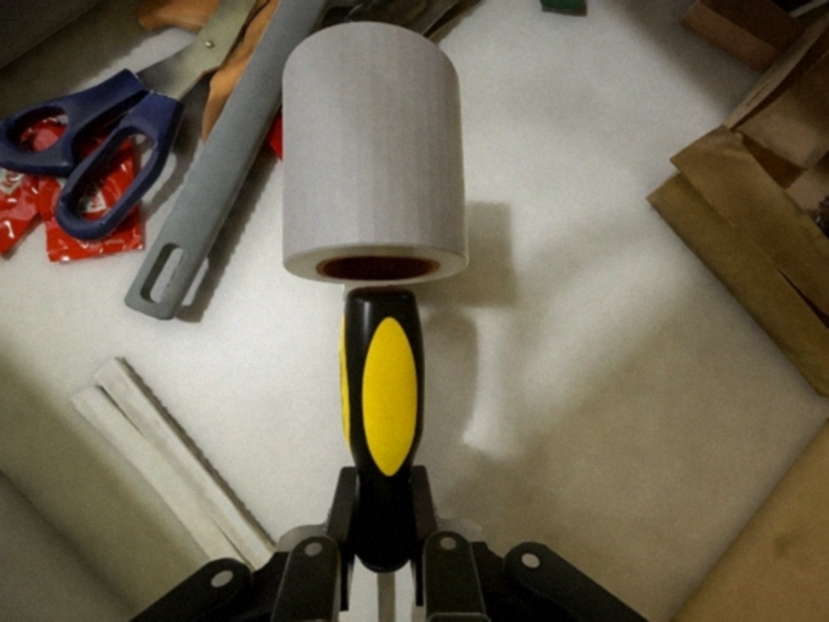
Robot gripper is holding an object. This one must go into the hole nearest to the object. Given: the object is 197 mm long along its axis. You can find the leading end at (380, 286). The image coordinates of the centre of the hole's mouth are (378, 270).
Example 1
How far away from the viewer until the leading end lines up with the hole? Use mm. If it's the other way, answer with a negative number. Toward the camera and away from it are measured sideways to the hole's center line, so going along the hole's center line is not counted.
-8
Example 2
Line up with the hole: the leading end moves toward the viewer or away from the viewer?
toward
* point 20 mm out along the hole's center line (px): (379, 338)
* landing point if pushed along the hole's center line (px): (380, 275)
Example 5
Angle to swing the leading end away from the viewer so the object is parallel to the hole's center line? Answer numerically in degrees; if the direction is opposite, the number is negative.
+15
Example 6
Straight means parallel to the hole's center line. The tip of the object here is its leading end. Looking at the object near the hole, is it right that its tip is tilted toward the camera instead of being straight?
Yes
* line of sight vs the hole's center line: 78°
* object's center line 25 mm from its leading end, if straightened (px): (382, 366)
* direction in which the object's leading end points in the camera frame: [0.00, -0.99, -0.17]
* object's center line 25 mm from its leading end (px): (382, 362)
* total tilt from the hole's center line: 15°
